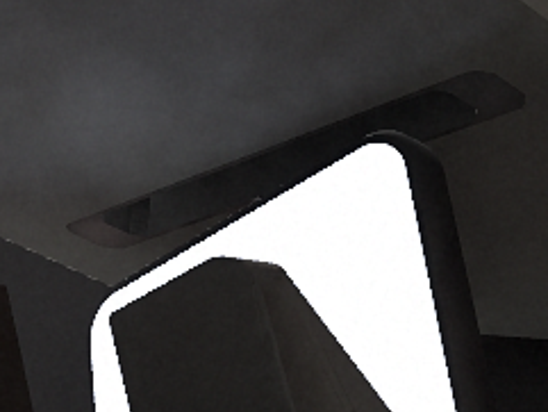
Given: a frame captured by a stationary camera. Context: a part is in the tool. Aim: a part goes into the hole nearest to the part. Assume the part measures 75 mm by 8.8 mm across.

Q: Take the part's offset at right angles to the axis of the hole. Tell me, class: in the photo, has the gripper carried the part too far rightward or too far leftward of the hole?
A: It has carried it too far leftward.
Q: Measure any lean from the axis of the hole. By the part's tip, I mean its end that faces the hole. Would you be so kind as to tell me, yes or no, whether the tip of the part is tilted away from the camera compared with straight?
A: Yes
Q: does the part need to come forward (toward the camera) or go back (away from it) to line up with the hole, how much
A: forward, 1.9 mm
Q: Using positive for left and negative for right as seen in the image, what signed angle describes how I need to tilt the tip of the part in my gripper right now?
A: -9.9°
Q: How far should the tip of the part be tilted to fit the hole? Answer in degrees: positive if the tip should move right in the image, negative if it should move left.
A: +9.9°
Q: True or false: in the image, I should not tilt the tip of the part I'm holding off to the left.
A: True
